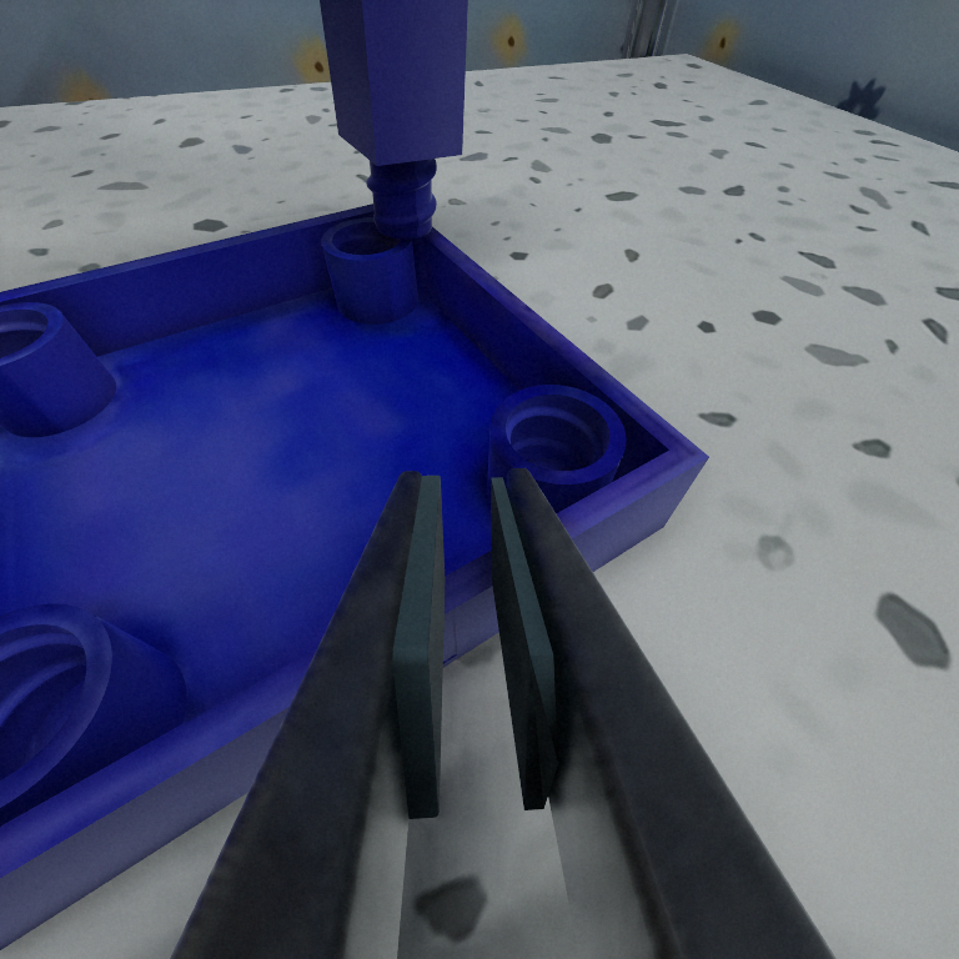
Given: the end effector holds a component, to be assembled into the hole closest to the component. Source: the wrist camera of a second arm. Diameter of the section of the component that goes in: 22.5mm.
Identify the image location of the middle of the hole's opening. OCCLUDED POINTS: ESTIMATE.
(366, 237)
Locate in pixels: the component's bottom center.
(403, 227)
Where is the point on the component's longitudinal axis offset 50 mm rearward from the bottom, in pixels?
(393, 41)
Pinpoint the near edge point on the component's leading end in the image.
(406, 240)
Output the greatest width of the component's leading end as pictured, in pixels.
57 px
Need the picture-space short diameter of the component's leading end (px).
25 px
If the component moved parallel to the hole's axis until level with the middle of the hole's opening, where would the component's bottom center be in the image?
(404, 231)
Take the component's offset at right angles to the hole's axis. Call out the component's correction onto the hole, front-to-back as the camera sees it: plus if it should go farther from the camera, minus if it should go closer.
-3 mm
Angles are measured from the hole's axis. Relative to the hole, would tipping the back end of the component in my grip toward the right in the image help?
No
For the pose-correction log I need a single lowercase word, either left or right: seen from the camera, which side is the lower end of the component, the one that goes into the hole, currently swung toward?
left
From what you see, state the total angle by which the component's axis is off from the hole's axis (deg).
4°
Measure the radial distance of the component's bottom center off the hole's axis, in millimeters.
14 mm
